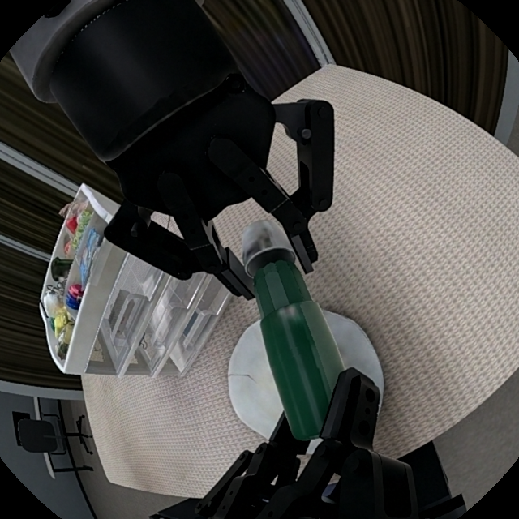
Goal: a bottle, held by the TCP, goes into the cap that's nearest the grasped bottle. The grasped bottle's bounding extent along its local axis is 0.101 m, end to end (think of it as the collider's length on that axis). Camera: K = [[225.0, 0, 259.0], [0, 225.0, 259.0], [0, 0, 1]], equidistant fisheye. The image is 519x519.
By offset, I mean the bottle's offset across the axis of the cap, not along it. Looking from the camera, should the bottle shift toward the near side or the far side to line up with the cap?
Far side
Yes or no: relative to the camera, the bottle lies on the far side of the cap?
No
